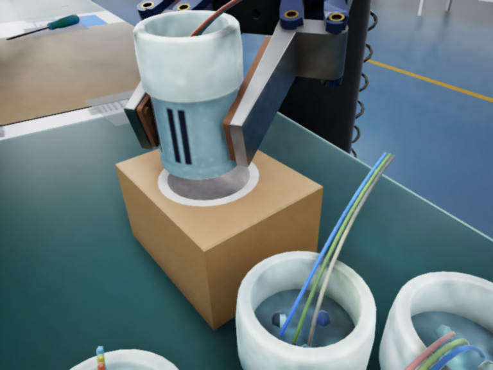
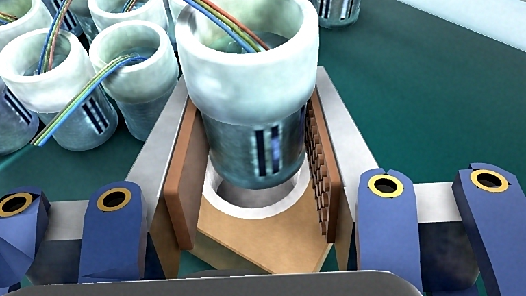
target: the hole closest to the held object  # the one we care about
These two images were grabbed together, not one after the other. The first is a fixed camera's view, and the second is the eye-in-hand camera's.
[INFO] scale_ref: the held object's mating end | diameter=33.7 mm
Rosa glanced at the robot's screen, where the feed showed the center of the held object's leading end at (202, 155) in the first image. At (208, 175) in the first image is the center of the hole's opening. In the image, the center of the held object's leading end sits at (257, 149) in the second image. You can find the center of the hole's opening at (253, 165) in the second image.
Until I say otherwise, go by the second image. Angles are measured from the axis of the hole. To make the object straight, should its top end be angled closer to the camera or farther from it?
It should be angled closer to the camera.
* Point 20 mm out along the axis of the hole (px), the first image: (204, 133)
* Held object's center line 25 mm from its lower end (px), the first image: (195, 100)
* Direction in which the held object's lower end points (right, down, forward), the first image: [0.03, 0.78, 0.62]
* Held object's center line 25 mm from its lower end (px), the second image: (253, 98)
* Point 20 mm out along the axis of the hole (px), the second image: (251, 133)
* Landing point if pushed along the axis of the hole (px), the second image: (258, 164)
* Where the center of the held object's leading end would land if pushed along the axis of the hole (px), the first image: (204, 175)
